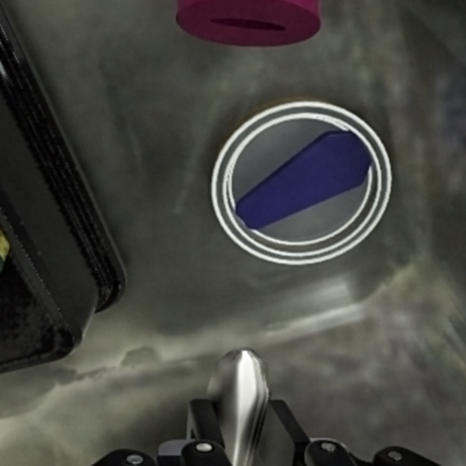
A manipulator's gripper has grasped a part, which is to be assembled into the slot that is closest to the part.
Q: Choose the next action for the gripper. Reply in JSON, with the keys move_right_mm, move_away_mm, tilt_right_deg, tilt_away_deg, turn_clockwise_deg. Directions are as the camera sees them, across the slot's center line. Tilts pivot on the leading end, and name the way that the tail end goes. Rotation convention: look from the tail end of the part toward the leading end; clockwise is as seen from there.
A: {"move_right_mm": -2.2, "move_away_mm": -5.0, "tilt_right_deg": 1, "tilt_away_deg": 2, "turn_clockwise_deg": 0}
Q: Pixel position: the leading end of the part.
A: [244, 348]
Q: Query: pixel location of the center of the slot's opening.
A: [248, 24]
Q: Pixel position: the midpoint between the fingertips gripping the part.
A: [234, 423]
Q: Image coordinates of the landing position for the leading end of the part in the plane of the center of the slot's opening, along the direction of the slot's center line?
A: [255, 29]
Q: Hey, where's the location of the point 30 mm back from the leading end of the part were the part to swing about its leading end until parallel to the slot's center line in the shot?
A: [235, 430]
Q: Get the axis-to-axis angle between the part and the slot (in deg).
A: 2 deg
